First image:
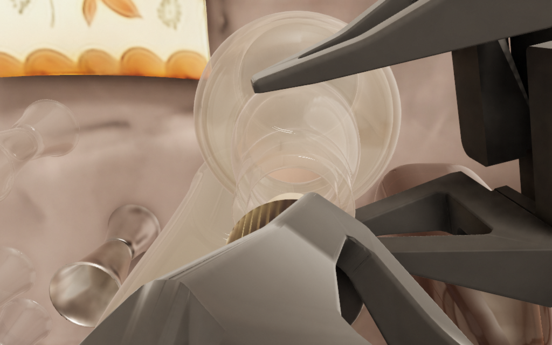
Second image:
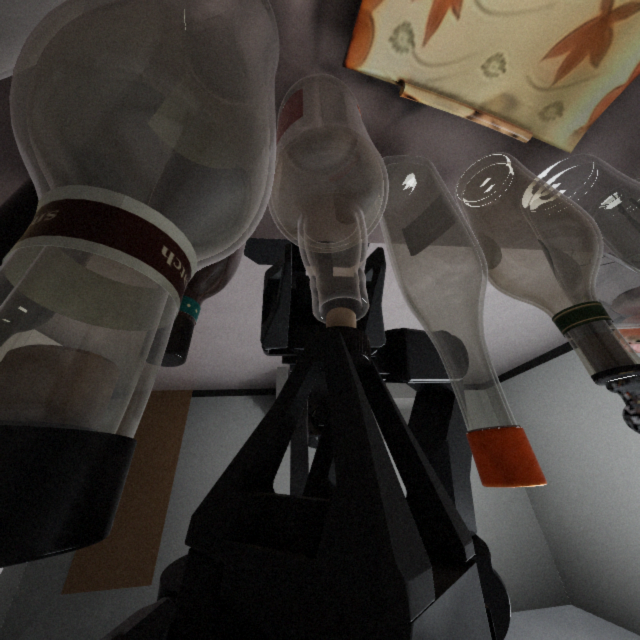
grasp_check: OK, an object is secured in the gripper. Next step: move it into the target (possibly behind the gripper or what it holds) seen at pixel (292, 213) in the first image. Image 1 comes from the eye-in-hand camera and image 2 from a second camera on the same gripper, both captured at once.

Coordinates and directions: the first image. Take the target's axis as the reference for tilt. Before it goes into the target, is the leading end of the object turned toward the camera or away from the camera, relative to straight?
toward
